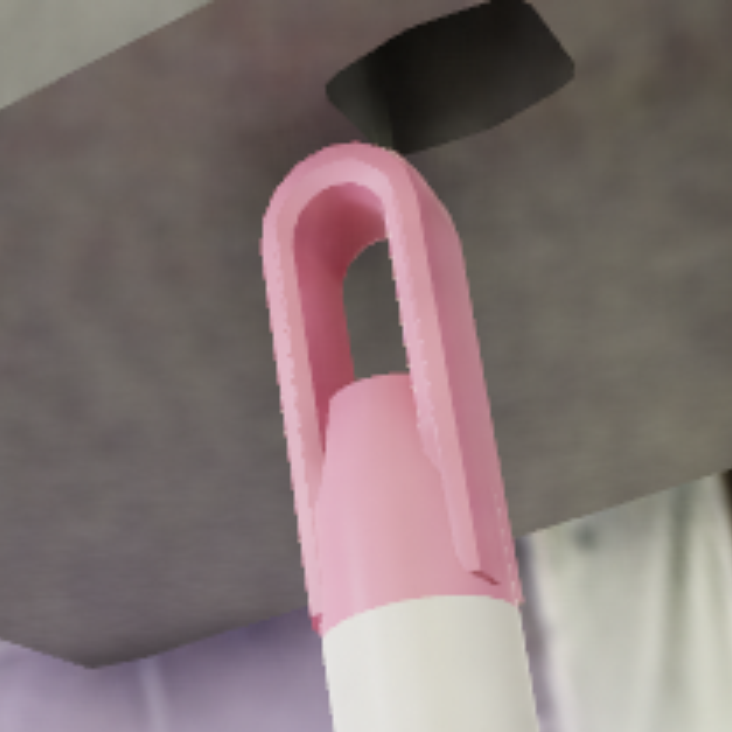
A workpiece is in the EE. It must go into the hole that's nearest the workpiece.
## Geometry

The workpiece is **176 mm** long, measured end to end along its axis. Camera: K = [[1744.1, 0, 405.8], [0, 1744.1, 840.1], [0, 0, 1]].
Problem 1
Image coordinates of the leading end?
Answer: (349, 170)
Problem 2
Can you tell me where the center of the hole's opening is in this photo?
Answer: (451, 81)
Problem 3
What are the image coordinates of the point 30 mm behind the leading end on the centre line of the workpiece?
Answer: (414, 587)
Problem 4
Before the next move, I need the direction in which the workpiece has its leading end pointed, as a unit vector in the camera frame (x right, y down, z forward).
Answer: [-0.15, -0.97, 0.20]
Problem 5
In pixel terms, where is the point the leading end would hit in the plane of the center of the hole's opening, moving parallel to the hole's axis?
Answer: (343, 128)
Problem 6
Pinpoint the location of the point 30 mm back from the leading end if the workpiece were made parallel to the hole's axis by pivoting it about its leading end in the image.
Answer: (413, 586)
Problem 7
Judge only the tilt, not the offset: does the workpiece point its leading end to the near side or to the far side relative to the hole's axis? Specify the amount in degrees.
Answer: 0 degrees
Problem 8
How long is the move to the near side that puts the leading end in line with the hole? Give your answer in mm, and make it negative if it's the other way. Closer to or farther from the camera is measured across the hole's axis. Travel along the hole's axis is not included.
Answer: 2.9
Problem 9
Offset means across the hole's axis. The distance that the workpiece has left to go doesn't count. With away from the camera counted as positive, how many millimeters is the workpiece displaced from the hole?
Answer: 2.9 mm
